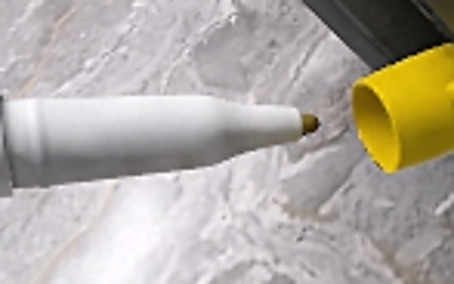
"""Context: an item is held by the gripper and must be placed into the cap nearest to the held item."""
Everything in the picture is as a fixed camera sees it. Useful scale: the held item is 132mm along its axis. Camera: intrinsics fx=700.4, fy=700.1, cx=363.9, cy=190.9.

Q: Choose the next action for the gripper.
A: Tilt the item's back end 15.0° down in the image and 3.9° farther from the camera, pivoting on its leading end. Shift the item 3 mm down in the image and 6 mm closer to the camera. Then guide it straight in.
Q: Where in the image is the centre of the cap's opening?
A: [374, 127]
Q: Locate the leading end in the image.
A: [319, 123]
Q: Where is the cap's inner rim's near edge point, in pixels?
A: [390, 122]
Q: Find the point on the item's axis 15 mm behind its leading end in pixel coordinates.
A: [189, 132]
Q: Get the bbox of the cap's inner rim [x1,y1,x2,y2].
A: [353, 86, 396, 168]
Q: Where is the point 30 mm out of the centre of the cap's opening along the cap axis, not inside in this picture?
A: [101, 232]
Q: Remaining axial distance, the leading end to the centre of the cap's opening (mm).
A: 4 mm
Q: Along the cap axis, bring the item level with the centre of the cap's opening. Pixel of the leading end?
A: [347, 112]
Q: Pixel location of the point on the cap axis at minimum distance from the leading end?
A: [344, 138]
